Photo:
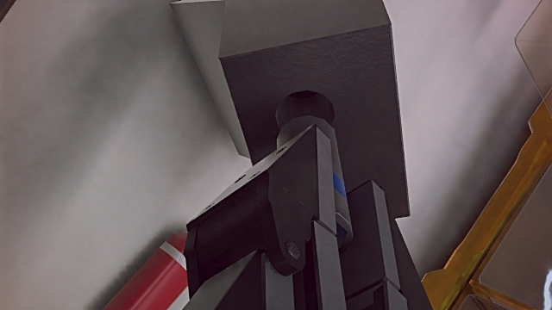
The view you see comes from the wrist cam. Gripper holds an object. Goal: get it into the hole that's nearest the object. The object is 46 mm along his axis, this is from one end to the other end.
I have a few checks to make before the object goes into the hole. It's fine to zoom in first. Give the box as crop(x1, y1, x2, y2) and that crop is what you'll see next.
crop(220, 60, 360, 200)
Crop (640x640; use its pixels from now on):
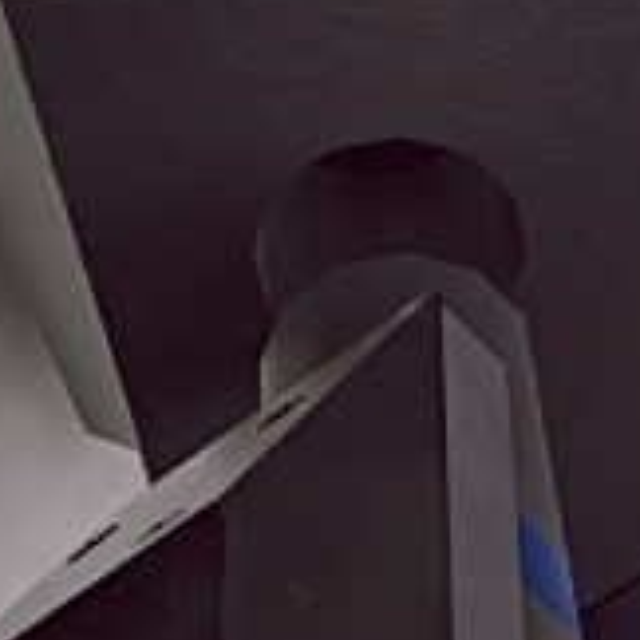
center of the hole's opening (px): (390, 253)
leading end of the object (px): (397, 367)
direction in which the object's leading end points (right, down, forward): [-0.01, -0.58, 0.82]
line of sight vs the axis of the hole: 35.0 degrees
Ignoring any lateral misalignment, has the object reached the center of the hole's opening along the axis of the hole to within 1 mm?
no
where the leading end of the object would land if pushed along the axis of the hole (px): (387, 263)
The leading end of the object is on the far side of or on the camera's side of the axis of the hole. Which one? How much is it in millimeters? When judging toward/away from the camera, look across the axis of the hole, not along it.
0.9 mm to the far side
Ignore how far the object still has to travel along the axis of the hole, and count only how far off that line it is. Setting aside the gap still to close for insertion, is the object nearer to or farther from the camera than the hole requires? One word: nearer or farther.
farther
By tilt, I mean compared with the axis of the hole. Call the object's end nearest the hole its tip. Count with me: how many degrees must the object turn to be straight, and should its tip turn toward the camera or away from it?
3.4 degrees, toward the camera.
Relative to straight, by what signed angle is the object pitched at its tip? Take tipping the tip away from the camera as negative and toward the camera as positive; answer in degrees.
-3.4°
